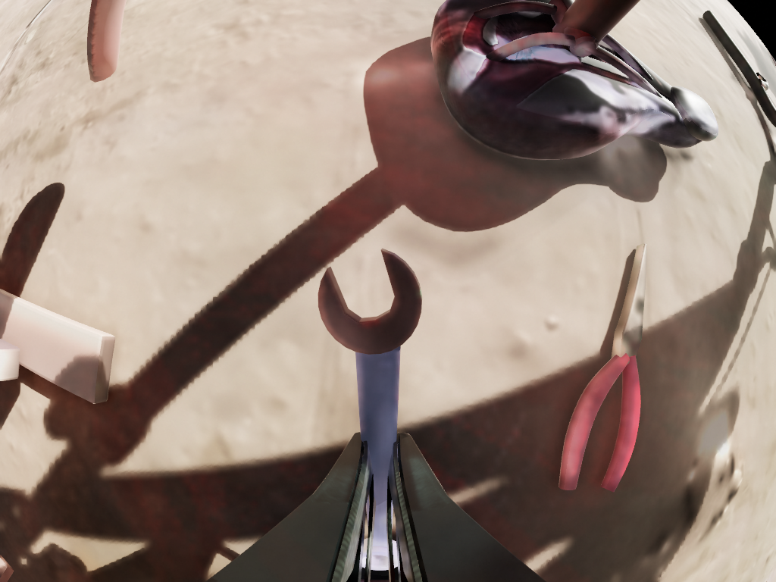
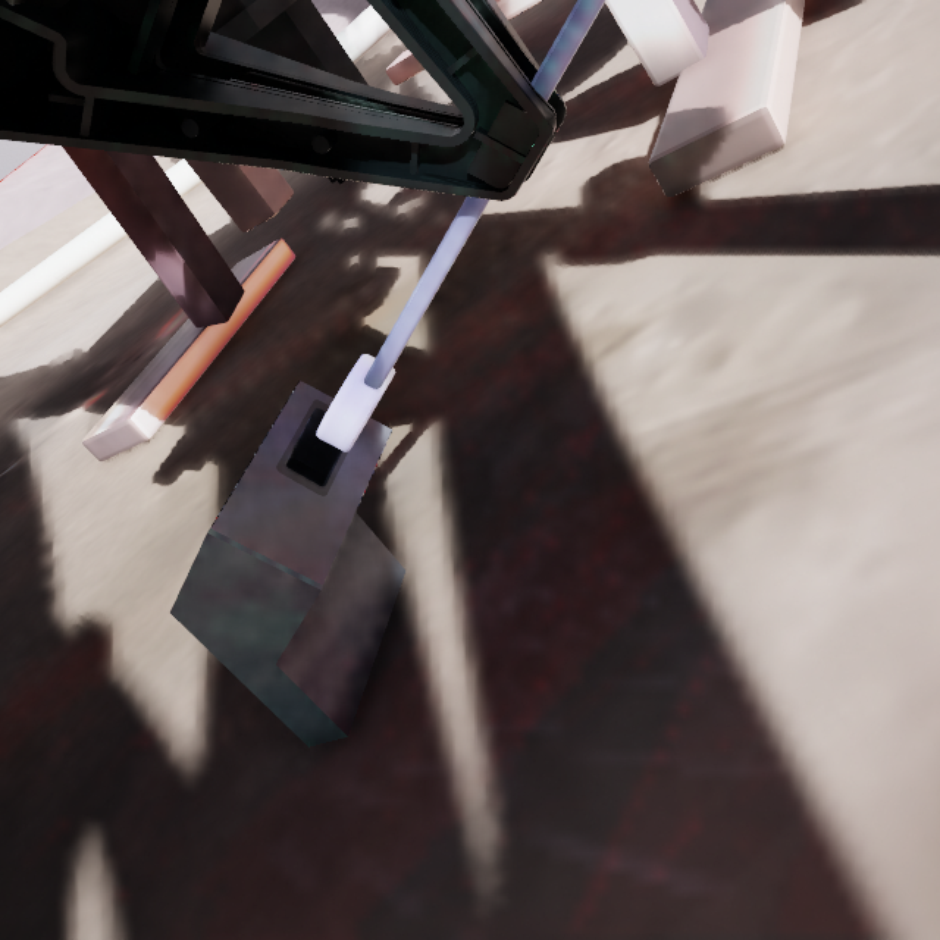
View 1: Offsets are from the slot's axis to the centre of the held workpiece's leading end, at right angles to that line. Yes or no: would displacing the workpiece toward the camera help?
Yes
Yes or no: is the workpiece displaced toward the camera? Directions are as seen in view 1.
No
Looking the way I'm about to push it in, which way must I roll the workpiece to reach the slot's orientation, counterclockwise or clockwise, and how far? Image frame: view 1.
Counterclockwise, 3°.
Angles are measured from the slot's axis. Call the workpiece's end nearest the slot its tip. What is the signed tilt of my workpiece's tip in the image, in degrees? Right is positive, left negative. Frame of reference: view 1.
7°
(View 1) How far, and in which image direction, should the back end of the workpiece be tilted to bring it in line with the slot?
7° to the right
